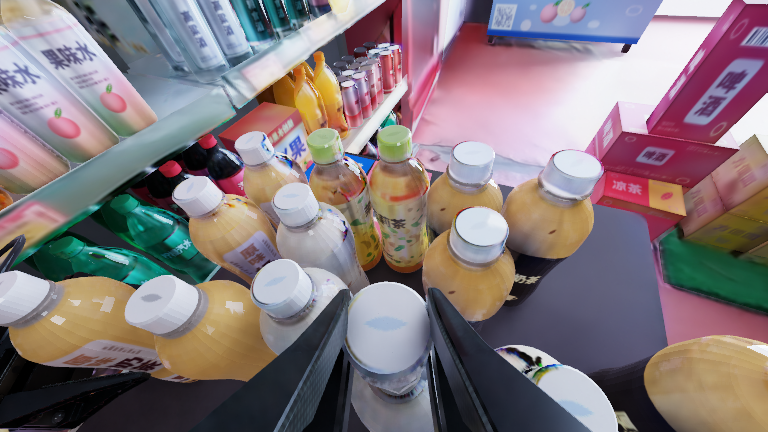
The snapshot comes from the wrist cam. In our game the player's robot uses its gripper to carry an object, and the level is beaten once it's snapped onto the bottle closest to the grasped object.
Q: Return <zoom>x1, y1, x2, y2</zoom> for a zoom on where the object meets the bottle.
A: <zoom>300, 262, 470, 432</zoom>
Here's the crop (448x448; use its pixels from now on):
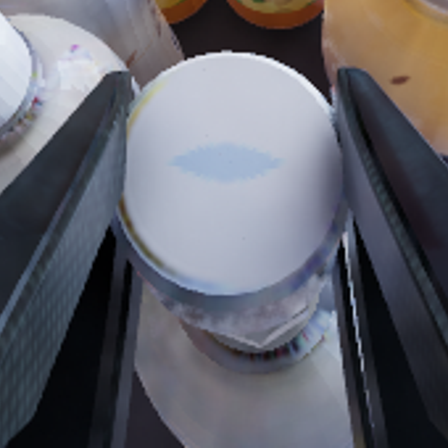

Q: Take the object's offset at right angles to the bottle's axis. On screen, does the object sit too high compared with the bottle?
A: Yes

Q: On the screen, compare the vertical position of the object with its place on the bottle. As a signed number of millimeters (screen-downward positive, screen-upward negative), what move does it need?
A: +1.5 mm
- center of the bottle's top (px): (249, 254)
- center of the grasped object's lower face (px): (234, 205)
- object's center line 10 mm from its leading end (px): (230, 183)
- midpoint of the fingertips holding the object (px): (230, 108)
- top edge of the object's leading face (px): (233, 99)
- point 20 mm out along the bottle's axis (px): (242, 231)
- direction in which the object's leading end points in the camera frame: [0.07, 0.65, 0.76]
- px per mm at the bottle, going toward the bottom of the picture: 6.4
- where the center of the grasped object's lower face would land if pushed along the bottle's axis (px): (245, 245)
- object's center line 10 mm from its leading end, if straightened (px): (229, 187)
